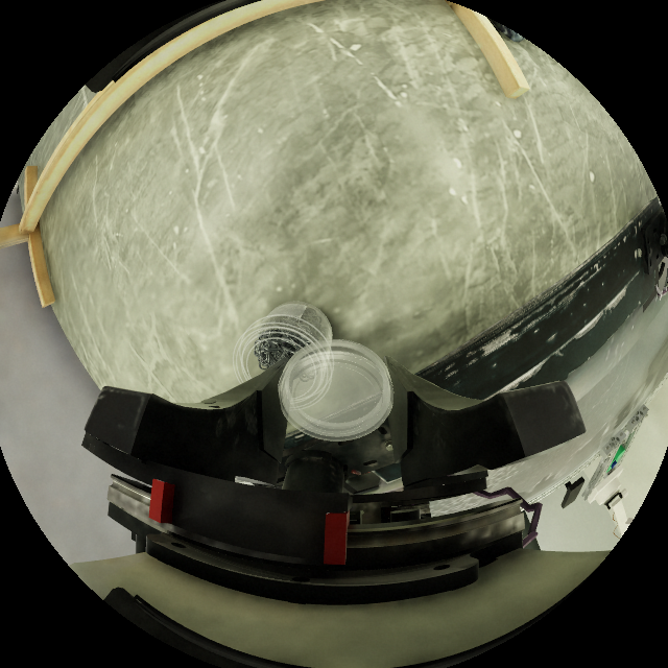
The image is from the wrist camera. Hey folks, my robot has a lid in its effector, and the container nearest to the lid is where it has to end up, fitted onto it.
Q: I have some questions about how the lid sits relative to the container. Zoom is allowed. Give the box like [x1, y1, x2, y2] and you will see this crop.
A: [230, 280, 530, 580]
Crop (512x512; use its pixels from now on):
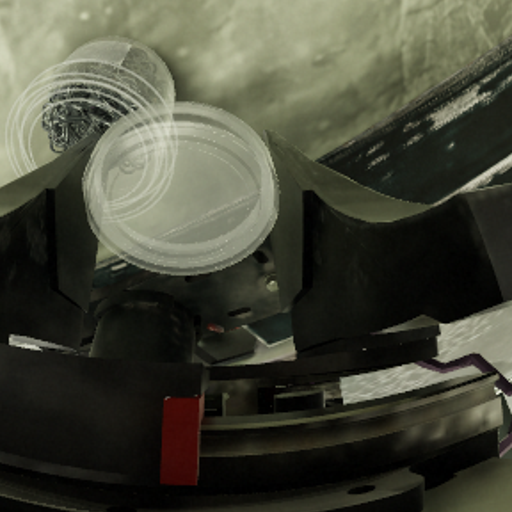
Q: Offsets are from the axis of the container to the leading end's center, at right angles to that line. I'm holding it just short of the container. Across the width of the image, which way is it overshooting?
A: To the right.
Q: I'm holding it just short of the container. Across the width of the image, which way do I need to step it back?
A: To the left.
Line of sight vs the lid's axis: 36°
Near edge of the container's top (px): (98, 91)
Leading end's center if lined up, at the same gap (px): (80, 168)
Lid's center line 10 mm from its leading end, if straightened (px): (179, 205)
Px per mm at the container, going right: 3.0
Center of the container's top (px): (85, 156)
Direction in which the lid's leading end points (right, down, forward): [0.05, -0.39, 0.92]
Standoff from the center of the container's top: 7 mm
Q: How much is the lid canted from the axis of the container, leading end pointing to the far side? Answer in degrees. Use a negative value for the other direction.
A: 0
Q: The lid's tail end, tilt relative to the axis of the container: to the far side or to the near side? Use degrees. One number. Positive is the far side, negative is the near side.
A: 0
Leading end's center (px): (181, 185)
